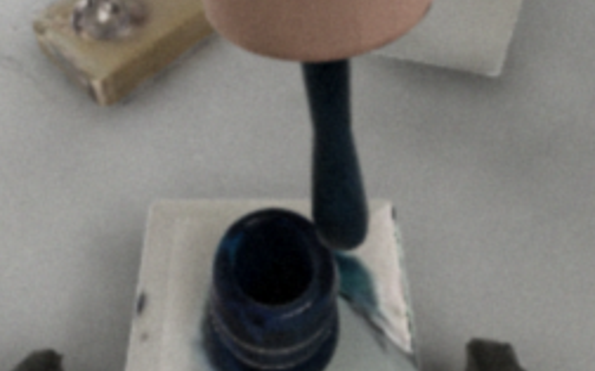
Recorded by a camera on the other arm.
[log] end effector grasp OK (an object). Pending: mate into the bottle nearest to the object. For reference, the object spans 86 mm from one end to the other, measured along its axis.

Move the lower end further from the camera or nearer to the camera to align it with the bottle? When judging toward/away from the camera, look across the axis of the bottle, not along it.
further
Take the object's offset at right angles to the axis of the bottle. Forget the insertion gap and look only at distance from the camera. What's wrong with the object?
Too close to the camera.
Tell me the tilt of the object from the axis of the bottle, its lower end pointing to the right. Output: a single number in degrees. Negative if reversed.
8
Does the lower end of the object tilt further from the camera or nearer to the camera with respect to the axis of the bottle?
nearer
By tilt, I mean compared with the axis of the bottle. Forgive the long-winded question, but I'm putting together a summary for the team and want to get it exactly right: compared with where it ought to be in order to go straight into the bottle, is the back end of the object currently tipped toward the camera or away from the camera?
Away
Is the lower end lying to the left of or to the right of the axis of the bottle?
right
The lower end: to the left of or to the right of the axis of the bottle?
right
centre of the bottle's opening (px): (273, 260)
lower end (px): (342, 237)
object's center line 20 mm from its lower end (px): (324, 49)
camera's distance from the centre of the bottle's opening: 7.0 cm
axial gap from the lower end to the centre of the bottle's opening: 6 mm
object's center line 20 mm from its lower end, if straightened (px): (362, 84)
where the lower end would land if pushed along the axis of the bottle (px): (338, 274)
